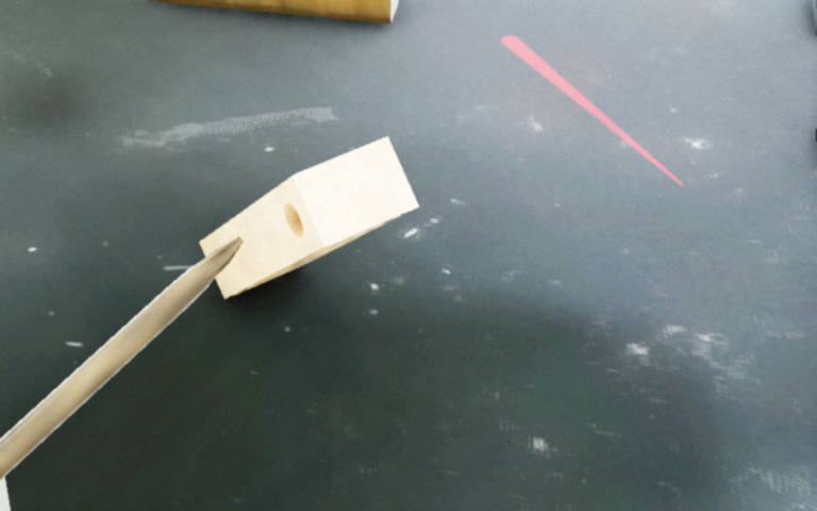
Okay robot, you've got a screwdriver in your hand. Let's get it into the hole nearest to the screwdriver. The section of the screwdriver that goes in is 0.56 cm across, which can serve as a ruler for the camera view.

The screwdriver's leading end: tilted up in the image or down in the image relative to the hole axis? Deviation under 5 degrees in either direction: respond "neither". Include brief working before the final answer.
Leading end at (241, 238)
50 mm back along its center line: (67, 397)
If it were straight, that would be at (24, 329)
The difference has a component of 79.0 px down in the image
At about 4.91 px/mm, that's 79.0 / 4.91 = 16.1 mm
Its tail end leans asin(16.1 / 50) = 19° that way, so its leading end points up in the image
Final answer: Up
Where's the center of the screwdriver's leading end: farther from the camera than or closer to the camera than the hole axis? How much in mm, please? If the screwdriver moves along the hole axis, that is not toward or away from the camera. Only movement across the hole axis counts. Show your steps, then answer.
Leading end at (241, 238), hole at (293, 220)
Gap along the axis ≈ 12.7 mm
Pushed straight in, it lands at (292, 217)
Its miss has a component of 0.3 px farther from the camera
Scale that way ≈ 1.58 px/mm
Offset = 0.3 / 1.58 = 0.2 mm
Final answer: Farther, 0.2 mm
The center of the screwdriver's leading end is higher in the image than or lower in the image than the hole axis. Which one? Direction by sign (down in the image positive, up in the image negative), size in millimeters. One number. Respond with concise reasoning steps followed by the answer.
Leading end at (241, 238), hole at (293, 220)
Gap along the axis ≈ 12.7 mm
Pushed straight in, it lands at (292, 217)
Its miss has a component of 3.5 px up in the image
Scale that way ≈ 4.54 px/mm
Offset = 3.5 / 4.54 = 0.8 mm
Final answer: -0.8
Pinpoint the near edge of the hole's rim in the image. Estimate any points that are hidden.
(300, 217)
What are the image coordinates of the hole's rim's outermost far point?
(287, 222)
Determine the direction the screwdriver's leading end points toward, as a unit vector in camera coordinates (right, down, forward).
[0.67, -0.65, 0.36]
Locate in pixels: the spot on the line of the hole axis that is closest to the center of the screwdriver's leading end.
(243, 241)
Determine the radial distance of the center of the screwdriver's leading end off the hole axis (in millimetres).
0.8 mm
